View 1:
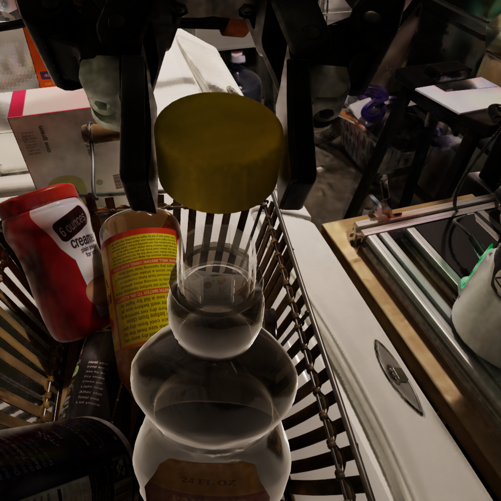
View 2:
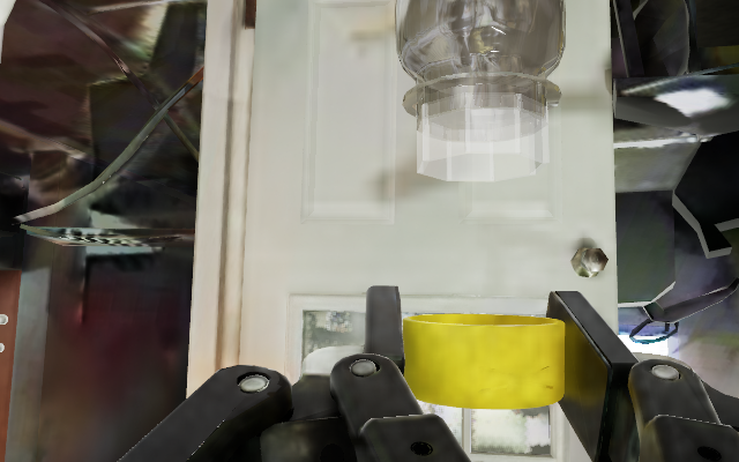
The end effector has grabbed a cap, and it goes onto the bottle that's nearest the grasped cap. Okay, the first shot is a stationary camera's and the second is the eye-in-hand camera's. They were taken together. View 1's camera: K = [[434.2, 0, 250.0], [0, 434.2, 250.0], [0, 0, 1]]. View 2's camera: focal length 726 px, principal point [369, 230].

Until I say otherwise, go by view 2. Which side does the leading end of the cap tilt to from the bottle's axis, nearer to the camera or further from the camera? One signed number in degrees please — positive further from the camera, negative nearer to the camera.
-6
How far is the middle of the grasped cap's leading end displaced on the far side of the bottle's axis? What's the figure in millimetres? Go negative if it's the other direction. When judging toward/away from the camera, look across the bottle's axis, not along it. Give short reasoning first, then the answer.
View 2: leading end at [482, 319], bottle at [481, 168]
View 1: leading end at [218, 172], bottle at [216, 249]
Let g be the gap along the axis, d the offset away from view 2's camera, and s the offset to the right in view 2
s ≈ 0.1 mm
In view 2 it looks 32.2 mm out along the axis: 0.97 g + 0.23 d = 32.2
In view 1 it looks 22.4 mm out along the axis: 0.72 g - 0.68 d + 0.15 s = 22.4
Solving: g = 32.8 mm, d = 1.8 mm
Final answer: 1.8
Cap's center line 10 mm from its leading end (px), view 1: [219, 143]
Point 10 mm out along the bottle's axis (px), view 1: [216, 227]
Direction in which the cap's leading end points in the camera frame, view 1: [-0.07, 0.64, 0.76]
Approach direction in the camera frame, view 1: [-0.06, 0.72, 0.70]
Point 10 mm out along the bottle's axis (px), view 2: [481, 213]
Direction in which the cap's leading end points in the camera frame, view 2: [0.01, -1.00, 0.05]
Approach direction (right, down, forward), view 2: [0.02, -0.99, 0.15]
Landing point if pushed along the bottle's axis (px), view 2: [481, 170]
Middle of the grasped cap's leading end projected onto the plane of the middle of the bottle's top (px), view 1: [218, 252]
